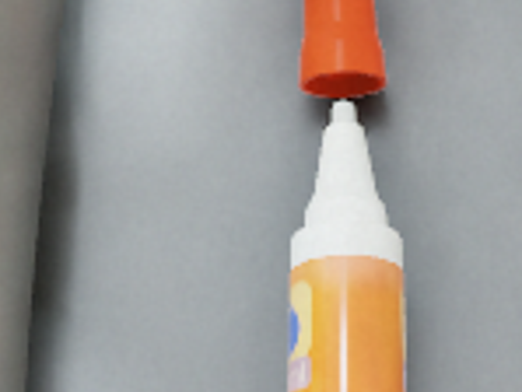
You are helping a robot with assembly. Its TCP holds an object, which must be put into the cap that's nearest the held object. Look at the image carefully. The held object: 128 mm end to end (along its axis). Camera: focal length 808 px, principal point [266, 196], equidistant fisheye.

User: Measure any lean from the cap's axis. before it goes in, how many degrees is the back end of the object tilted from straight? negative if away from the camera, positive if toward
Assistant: +16.3°

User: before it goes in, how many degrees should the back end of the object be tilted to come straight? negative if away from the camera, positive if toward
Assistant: -16.3°

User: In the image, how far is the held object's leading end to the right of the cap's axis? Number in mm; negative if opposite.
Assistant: 0.0
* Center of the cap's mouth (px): [343, 85]
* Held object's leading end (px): [343, 103]
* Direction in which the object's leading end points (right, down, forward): [0.03, -0.90, 0.44]
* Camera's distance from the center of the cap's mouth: 13.3 cm
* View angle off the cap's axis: 72.5°
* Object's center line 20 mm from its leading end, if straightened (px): [348, 229]
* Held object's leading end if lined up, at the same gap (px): [344, 111]
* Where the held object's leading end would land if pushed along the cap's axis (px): [342, 77]
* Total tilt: 16.3°
